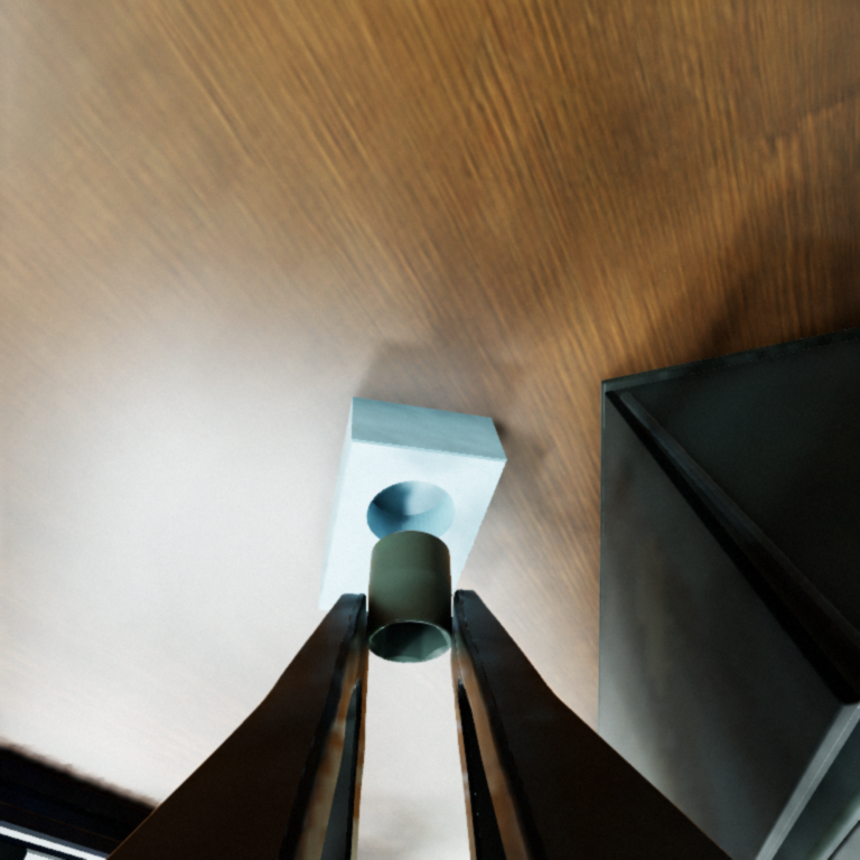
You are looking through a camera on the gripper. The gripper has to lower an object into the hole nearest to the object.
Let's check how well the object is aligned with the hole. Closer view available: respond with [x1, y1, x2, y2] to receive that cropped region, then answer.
[230, 360, 550, 680]
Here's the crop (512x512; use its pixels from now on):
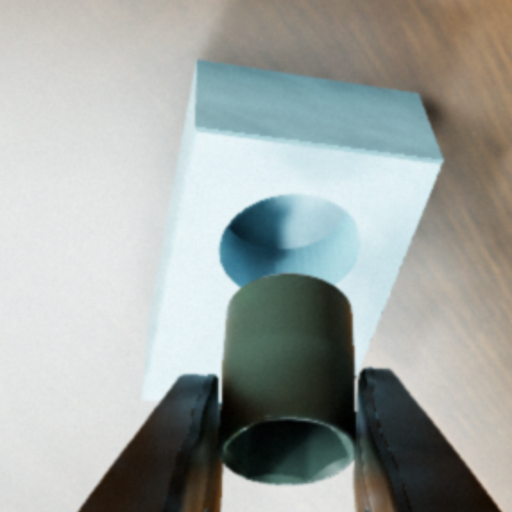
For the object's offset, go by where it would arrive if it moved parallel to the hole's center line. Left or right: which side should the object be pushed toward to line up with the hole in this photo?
right
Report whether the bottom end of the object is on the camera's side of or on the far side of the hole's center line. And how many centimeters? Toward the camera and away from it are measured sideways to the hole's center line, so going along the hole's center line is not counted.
0.63 cm to the camera's side
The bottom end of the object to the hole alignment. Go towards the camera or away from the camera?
away
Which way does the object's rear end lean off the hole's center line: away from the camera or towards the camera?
away
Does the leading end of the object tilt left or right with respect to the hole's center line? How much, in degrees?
5° right
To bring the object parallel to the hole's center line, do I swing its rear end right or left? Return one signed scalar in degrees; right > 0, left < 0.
5
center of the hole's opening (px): [290, 249]
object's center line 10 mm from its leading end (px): [288, 380]
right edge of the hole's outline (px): [361, 241]
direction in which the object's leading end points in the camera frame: [-0.02, -0.64, 0.77]
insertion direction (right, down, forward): [-0.11, -0.56, 0.82]
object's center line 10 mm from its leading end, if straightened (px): [295, 375]
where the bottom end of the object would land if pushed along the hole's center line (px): [280, 218]
